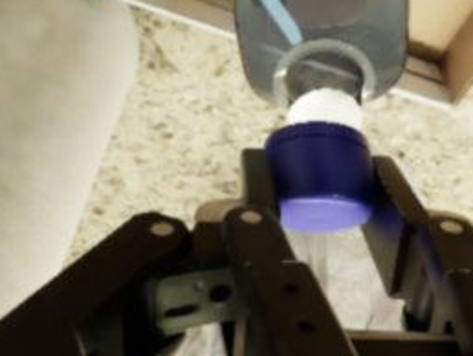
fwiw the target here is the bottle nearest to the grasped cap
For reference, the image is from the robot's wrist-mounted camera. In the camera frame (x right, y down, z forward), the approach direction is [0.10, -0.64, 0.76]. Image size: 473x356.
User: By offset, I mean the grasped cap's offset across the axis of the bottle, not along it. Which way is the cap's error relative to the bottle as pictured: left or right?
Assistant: Left
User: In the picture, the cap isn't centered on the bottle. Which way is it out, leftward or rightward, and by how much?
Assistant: Leftward, 3 mm
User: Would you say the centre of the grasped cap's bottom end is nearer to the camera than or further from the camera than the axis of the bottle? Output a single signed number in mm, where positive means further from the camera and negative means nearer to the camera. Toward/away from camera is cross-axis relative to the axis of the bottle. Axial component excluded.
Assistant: -4
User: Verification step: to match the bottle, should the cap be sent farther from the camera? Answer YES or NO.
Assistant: YES
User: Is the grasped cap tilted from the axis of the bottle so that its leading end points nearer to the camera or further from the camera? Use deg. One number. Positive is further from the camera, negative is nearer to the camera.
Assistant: -23
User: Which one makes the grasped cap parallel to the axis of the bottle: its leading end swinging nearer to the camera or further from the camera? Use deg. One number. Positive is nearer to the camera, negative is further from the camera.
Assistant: -23
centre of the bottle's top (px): [324, 119]
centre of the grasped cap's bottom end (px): [315, 144]
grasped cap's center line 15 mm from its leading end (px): [316, 193]
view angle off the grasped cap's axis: 64°
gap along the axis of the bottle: 16 mm
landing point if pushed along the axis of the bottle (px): [314, 109]
